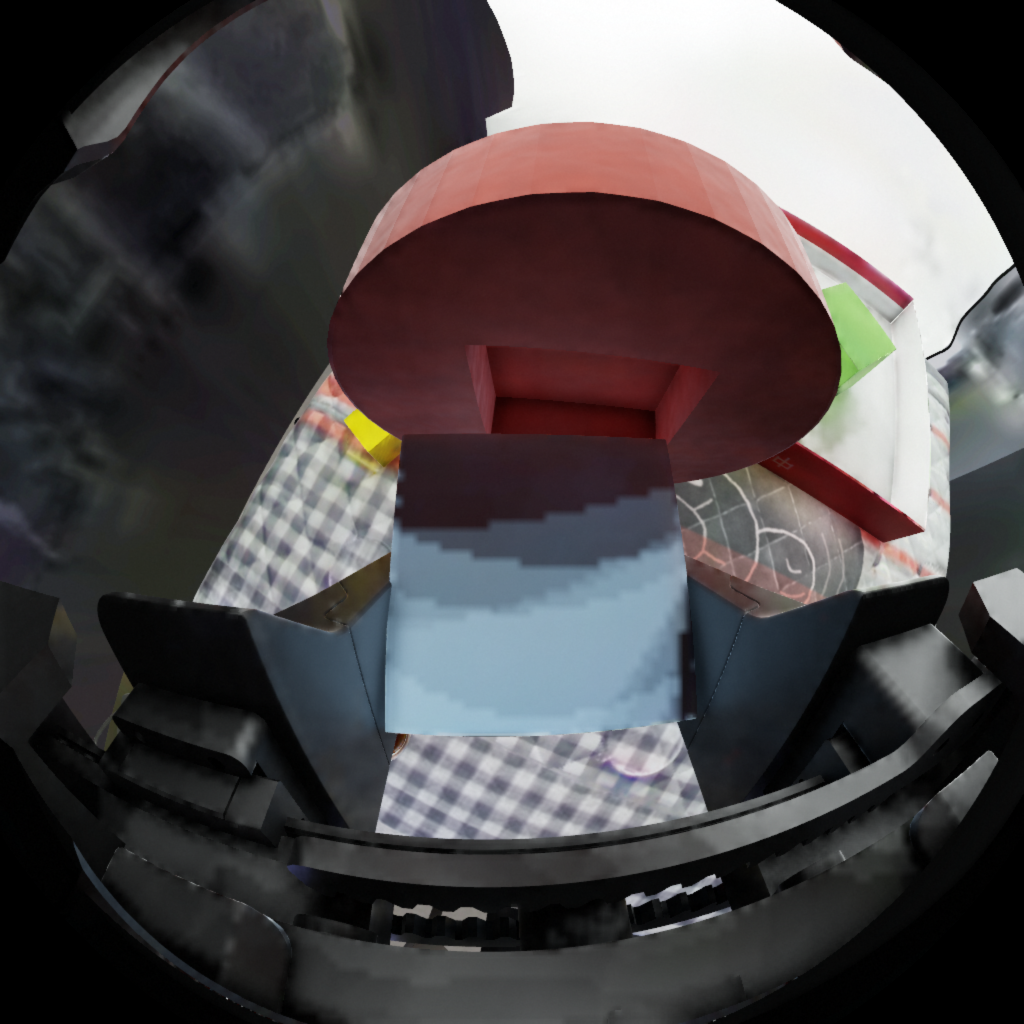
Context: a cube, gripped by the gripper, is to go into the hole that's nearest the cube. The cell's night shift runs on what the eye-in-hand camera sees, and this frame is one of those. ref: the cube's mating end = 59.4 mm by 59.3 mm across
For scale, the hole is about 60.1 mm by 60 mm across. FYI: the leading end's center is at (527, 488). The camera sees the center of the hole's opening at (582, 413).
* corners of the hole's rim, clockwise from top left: (461, 344), (721, 371), (655, 459), (488, 444)
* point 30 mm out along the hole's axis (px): (576, 515)

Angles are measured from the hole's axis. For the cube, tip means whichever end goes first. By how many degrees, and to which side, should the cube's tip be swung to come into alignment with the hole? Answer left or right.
7 degrees, right

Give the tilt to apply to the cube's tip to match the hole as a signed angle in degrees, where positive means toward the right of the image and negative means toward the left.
+7°
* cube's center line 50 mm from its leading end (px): (532, 674)
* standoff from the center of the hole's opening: 22 mm
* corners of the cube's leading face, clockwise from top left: (399, 433), (667, 437), (605, 522), (435, 522)
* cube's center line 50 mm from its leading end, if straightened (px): (509, 671)

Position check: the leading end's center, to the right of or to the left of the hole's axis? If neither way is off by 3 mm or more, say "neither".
left

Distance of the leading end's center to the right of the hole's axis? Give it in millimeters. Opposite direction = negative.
-14

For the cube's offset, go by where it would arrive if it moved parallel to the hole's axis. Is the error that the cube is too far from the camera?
Yes

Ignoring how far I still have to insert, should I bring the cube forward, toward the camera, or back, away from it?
I should bring it forward.

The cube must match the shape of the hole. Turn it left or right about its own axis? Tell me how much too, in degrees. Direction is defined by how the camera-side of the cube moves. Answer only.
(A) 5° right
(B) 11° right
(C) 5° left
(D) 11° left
C

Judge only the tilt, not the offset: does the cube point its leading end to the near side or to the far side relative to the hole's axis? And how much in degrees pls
far side, 7°
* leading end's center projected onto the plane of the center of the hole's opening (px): (534, 415)
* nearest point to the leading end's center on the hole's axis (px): (578, 488)
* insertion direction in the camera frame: [0.10, -0.97, 0.22]
